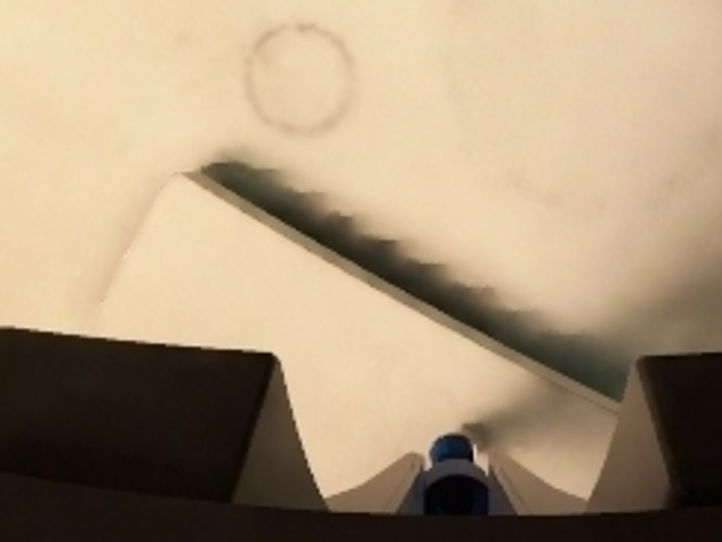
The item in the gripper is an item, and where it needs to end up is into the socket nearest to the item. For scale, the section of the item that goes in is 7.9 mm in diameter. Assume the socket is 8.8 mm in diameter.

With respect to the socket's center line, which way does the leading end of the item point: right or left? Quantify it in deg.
0°
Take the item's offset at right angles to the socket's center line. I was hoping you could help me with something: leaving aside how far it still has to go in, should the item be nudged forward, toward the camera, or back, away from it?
back
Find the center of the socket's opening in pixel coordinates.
[453, 454]
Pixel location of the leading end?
[452, 452]
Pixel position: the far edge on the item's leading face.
[454, 471]
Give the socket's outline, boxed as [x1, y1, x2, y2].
[430, 433, 475, 475]
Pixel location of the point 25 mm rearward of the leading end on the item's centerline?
[456, 501]
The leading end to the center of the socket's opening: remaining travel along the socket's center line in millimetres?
5.0 mm
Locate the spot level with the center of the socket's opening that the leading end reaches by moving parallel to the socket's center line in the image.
[451, 444]
